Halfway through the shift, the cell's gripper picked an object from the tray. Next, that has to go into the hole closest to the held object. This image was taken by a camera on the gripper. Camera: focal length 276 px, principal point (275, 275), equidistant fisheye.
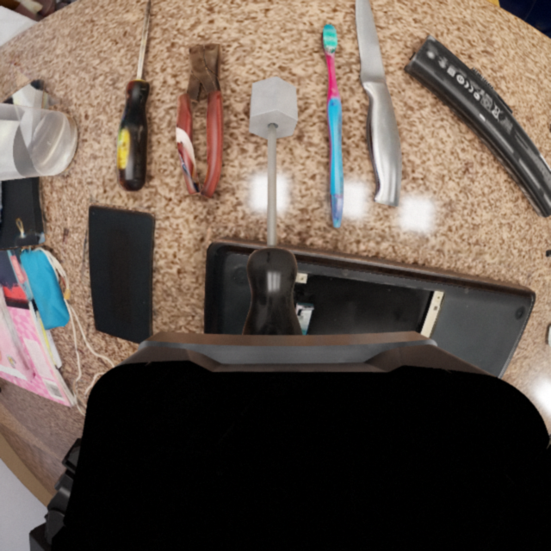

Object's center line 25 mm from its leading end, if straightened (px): (272, 157)
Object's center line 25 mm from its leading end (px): (272, 158)
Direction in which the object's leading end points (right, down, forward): [-0.01, -1.00, 0.10]
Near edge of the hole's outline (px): (272, 122)
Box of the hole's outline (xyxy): [267, 122, 278, 129]
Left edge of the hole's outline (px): (267, 126)
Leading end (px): (272, 123)
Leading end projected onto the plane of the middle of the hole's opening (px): (272, 122)
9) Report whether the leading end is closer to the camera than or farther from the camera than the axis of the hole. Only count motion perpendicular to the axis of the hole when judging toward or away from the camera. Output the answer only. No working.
Closer
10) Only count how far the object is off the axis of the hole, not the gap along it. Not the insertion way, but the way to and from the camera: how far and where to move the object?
3 mm farther from the camera
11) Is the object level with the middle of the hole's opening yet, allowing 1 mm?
Yes
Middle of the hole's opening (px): (272, 126)
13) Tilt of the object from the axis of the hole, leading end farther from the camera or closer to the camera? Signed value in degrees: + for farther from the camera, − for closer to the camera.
-2
